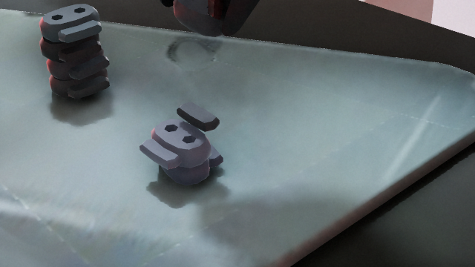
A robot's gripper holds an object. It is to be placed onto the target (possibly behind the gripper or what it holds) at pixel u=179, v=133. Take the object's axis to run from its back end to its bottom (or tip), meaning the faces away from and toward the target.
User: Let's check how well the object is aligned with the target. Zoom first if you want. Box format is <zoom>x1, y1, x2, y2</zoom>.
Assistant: <zoom>90, 0, 340, 250</zoom>
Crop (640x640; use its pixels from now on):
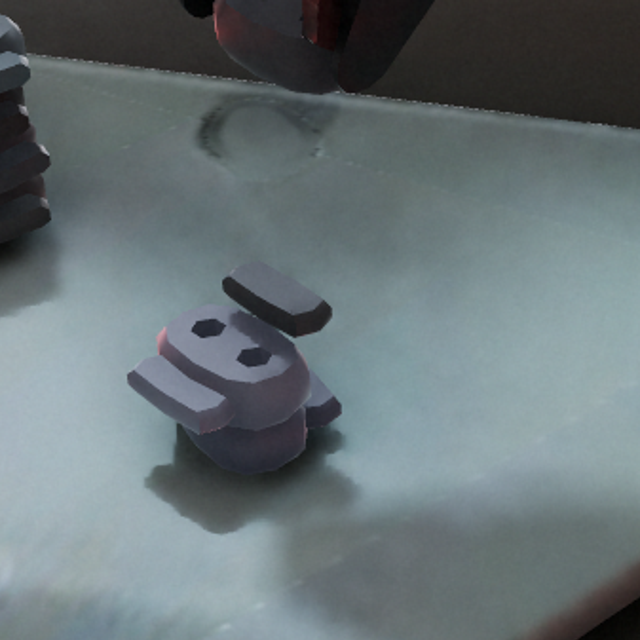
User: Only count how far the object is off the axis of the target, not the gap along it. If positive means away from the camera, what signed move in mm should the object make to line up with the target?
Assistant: -7.5 mm
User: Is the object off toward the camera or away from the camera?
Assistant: away from the camera
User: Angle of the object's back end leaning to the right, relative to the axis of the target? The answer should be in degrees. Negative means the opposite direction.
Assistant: 0.0
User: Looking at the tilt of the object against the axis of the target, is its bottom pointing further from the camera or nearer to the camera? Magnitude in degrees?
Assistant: further, 1.2°
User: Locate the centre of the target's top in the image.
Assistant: [230, 342]
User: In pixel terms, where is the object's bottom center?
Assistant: [296, 59]
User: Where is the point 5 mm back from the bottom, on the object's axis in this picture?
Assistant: [294, 21]
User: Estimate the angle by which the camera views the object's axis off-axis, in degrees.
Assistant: 61.5°
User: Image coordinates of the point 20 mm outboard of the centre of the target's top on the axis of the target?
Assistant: [218, 204]
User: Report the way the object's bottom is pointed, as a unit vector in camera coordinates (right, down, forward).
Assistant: [0.03, 0.81, 0.58]
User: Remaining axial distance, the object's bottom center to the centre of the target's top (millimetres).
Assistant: 34.8 mm
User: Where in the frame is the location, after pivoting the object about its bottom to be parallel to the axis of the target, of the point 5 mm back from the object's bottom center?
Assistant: [294, 20]
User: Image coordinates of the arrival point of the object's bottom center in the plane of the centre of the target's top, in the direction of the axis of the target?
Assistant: [311, 302]
